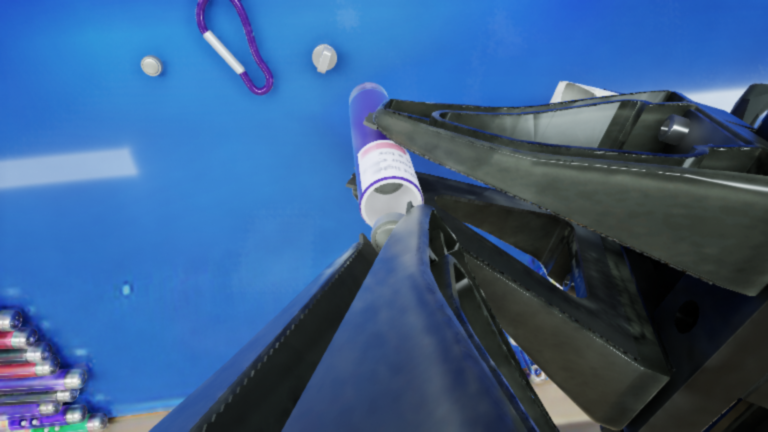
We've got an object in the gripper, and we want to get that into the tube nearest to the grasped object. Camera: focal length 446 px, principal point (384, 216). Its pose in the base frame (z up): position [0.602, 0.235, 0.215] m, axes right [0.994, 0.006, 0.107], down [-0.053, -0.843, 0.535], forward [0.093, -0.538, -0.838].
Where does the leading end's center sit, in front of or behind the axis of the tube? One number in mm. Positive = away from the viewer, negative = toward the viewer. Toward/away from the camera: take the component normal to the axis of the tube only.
1.8

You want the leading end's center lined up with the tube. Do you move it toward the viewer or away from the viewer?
Toward

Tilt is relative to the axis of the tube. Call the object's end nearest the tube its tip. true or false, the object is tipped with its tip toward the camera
false

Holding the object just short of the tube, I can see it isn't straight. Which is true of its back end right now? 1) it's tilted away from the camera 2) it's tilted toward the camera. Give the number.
2

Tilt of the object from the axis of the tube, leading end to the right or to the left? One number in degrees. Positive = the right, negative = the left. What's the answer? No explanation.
11

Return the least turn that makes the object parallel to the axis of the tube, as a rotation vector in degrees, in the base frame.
[5, 13, 0]

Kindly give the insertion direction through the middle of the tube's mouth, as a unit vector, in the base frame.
[0.00, 0.00, -1.00]

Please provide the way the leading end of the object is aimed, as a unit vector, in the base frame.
[0.22, -0.09, -0.97]

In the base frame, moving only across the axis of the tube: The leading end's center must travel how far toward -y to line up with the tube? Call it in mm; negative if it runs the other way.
-1.8

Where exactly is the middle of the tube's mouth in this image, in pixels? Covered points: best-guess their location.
(391, 206)

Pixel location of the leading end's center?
(395, 232)

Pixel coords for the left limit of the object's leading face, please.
(372, 235)

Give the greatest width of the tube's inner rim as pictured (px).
55 px

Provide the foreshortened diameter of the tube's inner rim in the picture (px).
46 px

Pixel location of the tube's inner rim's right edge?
(418, 199)

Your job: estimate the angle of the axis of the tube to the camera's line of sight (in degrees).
32°

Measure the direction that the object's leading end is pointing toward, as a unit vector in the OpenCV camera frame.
[0.11, -0.46, 0.88]

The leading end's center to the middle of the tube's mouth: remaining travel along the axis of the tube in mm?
6.5 mm

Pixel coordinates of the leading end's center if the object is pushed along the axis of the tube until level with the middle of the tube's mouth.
(391, 213)

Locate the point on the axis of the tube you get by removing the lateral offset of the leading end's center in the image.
(395, 224)

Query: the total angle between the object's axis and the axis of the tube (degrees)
14°
